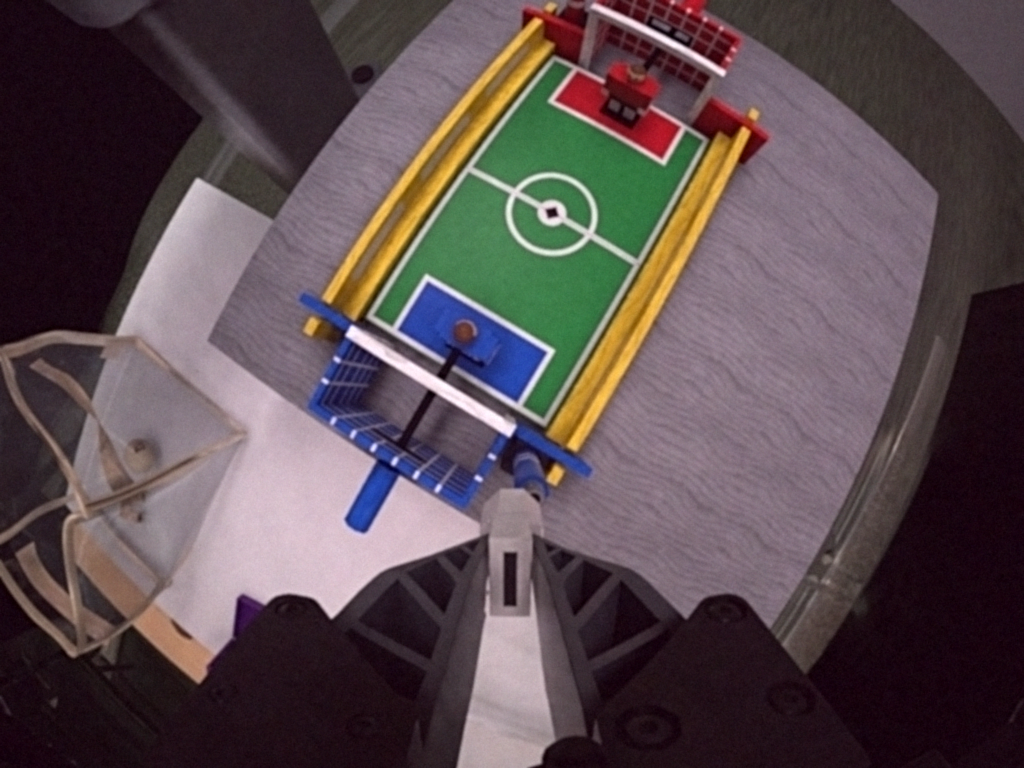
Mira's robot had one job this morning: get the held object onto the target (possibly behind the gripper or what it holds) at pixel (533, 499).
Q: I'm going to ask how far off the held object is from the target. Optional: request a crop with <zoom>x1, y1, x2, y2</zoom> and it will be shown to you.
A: <zoom>450, 470, 560, 580</zoom>
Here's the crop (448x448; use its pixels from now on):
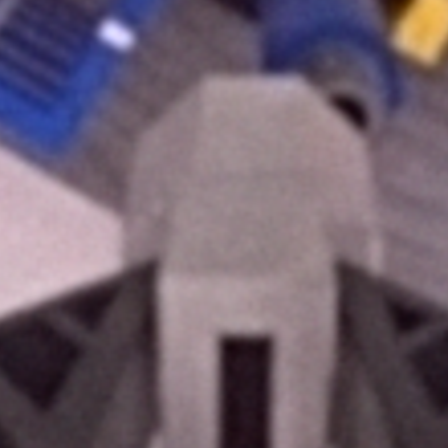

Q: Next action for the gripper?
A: Tilt the held object's back end 7.7 degrees toward the top of the picture, pivoting on its leading end. Move the held object 7 mm to the right. Then guide it straight on.
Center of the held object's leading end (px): [251, 180]
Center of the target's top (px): [341, 120]
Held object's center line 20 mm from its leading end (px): [248, 302]
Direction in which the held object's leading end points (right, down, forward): [0.01, -0.11, 0.99]
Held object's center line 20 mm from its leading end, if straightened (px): [252, 262]
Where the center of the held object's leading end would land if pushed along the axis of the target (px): [251, 122]
